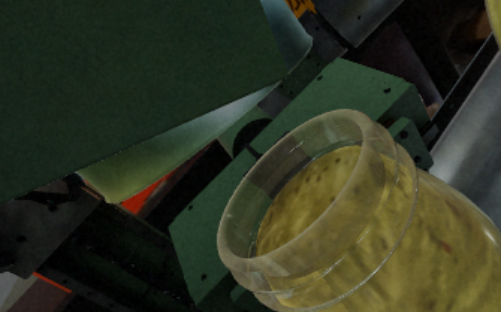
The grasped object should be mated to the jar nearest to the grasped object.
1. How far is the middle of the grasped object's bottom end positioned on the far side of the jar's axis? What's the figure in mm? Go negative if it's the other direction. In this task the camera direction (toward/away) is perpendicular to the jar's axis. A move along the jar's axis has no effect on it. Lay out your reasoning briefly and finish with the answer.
Leading end at (213, 115), jar at (286, 178)
Gap along the axis ≈ 19.3 mm
Pushed straight on, it lands at (274, 172)
Its miss has a component of 12.9 px away from the camera
Scale that way ≈ 1.81 px/mm
Offset = 12.9 / 1.81 = 7.1 mm
=> 7.1
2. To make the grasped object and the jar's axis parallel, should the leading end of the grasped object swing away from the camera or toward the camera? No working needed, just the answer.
away
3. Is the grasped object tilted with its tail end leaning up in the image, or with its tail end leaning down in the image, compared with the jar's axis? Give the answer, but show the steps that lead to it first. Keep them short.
Leading end at (213, 115)
10 mm back along its center line: (180, 76)
If it were straight, that would be at (175, 80)
The difference has a component of 5.4 px up in the image
At about 5.0 px/mm, that's 5.4 / 5.0 = 1.1 mm
Its tail end leans asin(1.1 / 10) = 6° that way, so its leading end points down in the image
=> up
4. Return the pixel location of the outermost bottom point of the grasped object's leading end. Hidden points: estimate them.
(112, 196)
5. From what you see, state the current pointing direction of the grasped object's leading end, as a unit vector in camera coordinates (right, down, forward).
[0.57, 0.73, 0.38]
